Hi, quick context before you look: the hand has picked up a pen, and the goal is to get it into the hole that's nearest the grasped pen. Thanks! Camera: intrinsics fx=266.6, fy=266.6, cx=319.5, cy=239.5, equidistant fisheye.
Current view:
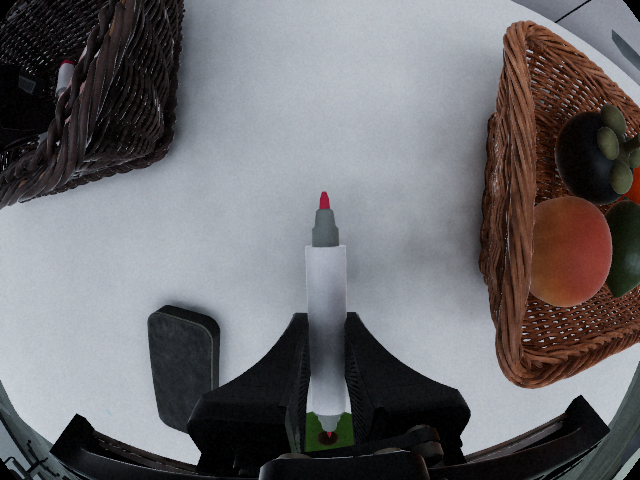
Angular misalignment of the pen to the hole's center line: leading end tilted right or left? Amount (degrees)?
1 degree right
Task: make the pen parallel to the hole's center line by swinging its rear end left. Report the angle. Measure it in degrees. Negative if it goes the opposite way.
-1
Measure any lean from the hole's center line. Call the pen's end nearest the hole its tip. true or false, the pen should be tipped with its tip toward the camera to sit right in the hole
false
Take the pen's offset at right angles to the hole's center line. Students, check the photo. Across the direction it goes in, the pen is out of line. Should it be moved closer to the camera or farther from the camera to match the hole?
Farther
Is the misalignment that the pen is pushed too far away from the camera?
No
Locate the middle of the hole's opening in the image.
(327, 437)
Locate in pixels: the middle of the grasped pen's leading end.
(329, 437)
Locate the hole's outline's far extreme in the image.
(327, 430)
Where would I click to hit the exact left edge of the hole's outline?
(317, 437)
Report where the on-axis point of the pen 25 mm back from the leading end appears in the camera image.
(328, 402)
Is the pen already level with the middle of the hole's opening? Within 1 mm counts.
No
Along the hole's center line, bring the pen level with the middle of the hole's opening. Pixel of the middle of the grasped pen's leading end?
(329, 443)
